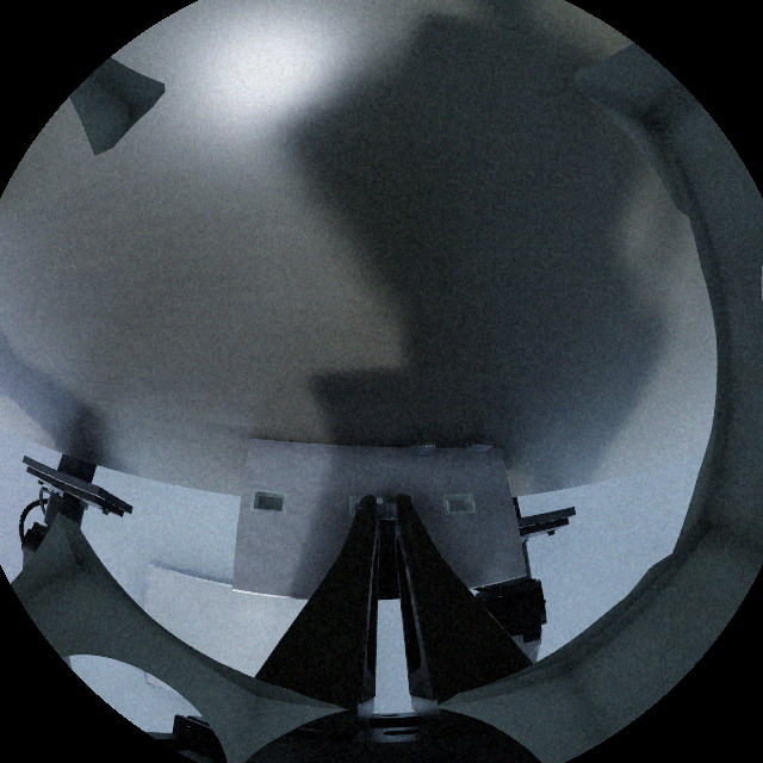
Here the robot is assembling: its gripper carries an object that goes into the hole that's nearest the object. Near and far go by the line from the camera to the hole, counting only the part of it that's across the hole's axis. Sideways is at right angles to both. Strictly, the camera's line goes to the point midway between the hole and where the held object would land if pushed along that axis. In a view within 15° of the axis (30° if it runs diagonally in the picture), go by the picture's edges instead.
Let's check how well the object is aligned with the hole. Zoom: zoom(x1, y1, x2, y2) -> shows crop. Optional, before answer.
zoom(320, 450, 440, 570)
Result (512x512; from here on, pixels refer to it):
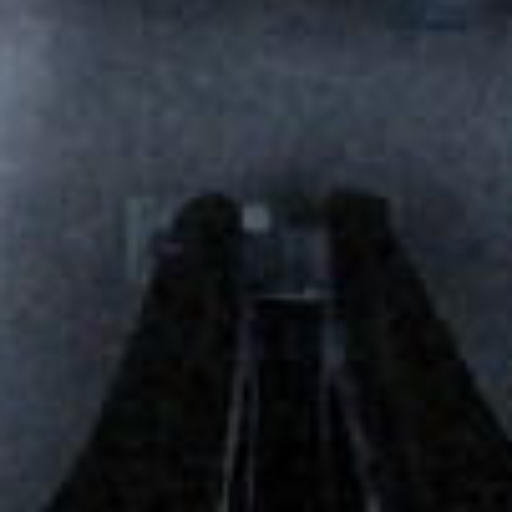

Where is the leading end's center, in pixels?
[281, 267]

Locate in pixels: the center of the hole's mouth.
[205, 244]

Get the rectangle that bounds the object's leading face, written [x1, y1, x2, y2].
[222, 234, 339, 299]

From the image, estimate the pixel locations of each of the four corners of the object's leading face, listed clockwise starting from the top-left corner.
[223, 234], [339, 234], [339, 299], [222, 298]

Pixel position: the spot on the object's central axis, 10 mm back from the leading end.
[283, 266]

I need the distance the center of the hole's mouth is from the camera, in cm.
11.7 cm

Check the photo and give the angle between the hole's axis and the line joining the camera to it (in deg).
16°

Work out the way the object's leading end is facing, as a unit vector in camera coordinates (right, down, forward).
[0.00, 0.44, 0.90]

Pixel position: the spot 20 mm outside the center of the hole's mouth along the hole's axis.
[238, 183]

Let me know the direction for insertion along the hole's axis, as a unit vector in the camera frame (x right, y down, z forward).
[-0.17, 0.62, 0.77]

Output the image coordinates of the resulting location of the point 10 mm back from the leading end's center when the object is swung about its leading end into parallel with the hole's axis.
[303, 240]

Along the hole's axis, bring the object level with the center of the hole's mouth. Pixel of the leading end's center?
[274, 275]

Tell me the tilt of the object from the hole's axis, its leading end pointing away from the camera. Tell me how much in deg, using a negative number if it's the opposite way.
+16

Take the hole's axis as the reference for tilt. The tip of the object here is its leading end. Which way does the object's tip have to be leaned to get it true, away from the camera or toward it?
Toward

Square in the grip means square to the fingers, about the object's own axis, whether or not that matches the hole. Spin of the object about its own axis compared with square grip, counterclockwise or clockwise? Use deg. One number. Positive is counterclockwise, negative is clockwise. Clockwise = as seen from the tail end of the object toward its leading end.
-2

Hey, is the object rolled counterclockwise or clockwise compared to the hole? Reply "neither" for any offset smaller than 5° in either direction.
neither

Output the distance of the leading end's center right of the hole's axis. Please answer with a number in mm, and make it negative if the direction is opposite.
+7
